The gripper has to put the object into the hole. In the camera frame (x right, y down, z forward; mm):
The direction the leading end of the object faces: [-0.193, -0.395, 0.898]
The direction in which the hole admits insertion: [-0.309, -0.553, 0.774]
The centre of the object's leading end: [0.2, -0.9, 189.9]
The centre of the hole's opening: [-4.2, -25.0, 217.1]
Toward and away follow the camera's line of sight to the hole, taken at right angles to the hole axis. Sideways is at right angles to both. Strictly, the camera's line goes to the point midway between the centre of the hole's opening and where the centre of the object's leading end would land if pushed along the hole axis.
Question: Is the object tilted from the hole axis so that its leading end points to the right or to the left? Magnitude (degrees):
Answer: right, 1 degree

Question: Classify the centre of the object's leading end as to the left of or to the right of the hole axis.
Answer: left

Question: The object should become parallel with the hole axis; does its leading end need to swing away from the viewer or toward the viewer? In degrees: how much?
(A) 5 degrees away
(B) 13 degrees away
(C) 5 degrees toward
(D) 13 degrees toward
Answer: D
